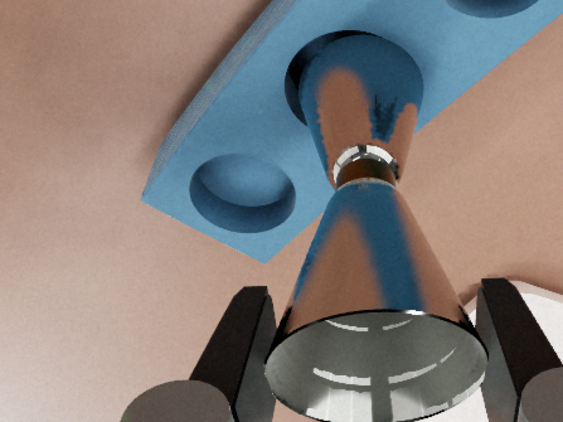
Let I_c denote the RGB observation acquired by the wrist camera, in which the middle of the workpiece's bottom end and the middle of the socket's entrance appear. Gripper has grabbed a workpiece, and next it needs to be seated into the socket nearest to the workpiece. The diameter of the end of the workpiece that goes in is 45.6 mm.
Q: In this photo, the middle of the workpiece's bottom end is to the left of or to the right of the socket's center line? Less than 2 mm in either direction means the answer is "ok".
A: Right

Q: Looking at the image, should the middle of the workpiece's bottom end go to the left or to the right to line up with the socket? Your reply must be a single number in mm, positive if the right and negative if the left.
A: -4.6

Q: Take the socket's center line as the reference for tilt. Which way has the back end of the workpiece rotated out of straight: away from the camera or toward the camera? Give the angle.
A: Toward the camera, 3°

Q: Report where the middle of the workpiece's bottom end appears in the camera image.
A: (361, 92)

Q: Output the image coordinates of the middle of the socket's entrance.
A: (348, 87)

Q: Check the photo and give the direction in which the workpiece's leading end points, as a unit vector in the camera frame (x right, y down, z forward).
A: [-0.09, -0.69, 0.72]

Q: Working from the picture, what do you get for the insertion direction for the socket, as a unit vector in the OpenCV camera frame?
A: [-0.10, -0.73, 0.68]

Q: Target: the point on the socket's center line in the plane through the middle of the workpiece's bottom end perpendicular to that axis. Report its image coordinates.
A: (348, 93)

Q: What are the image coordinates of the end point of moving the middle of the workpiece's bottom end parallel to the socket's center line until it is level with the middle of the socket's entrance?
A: (361, 86)
